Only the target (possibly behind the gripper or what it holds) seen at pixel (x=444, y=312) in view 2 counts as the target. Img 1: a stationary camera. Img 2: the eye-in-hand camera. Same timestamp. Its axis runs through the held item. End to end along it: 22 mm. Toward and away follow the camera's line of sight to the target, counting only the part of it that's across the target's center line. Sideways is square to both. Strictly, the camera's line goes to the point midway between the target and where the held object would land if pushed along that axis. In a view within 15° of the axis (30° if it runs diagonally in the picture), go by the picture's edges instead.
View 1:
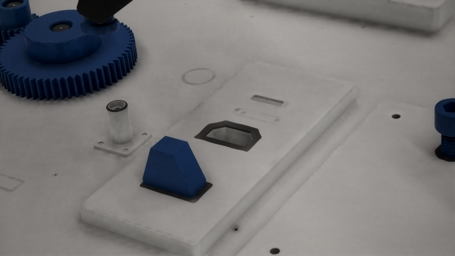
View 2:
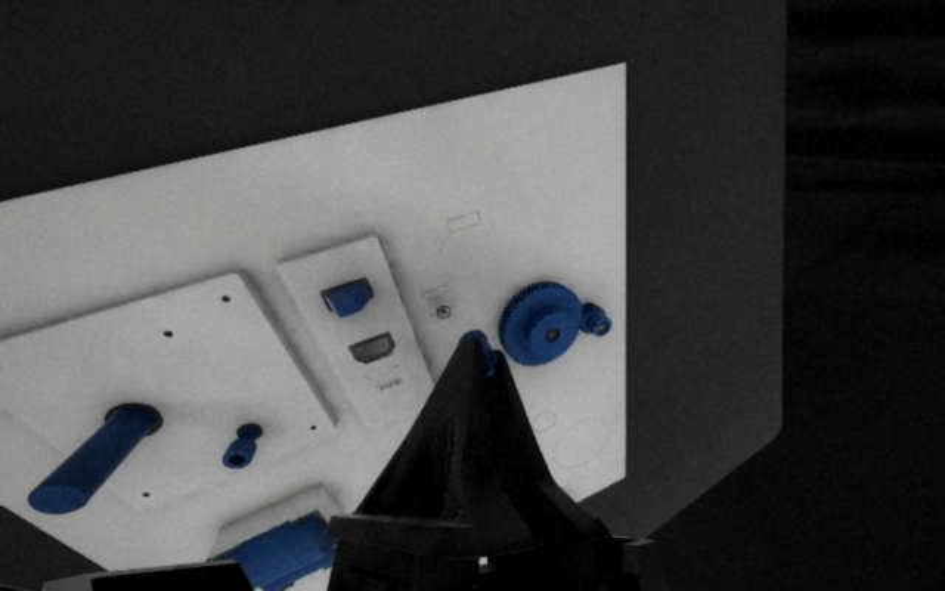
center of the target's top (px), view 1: [116, 105]
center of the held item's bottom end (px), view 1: [99, 30]
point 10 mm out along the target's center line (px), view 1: [112, 82]
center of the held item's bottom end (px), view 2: [471, 341]
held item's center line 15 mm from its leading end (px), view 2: [484, 361]
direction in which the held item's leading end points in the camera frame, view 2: [-0.38, -0.50, 0.77]
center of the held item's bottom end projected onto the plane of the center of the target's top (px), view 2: [456, 316]
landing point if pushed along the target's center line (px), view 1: [112, 96]

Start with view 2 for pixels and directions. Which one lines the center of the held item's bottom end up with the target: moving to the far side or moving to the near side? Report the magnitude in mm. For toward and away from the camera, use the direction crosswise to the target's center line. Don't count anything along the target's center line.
6 mm to the near side

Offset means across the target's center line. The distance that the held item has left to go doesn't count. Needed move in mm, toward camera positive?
6 mm

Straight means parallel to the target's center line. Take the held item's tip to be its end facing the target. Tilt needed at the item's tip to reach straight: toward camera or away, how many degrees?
Away, 11°

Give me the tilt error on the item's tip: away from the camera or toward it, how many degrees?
Toward the camera, 11°

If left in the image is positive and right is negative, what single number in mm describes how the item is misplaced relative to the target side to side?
-5 mm

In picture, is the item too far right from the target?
Yes

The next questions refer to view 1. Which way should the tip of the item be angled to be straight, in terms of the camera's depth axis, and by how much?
Away from the camera, 10°

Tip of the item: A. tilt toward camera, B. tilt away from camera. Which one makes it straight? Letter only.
B

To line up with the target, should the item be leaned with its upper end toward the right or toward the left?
Its upper end should be leaned toward the left.

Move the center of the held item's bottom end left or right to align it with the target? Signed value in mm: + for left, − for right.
-1

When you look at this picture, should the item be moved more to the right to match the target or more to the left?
right
